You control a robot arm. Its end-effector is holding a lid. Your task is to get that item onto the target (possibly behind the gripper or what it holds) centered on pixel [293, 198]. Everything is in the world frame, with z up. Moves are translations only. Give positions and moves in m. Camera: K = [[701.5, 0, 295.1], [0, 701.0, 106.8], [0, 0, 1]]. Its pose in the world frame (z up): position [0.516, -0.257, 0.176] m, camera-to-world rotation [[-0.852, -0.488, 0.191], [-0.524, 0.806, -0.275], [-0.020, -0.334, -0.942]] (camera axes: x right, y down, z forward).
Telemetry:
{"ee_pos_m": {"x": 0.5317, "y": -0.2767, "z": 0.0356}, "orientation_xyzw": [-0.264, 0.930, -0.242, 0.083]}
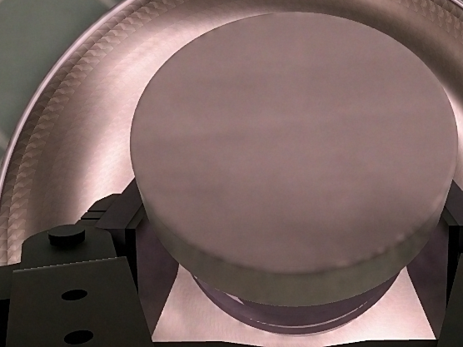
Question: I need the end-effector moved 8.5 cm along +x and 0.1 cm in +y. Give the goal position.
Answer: {"x": 0.6167, "y": -0.2757, "z": 0.0356}
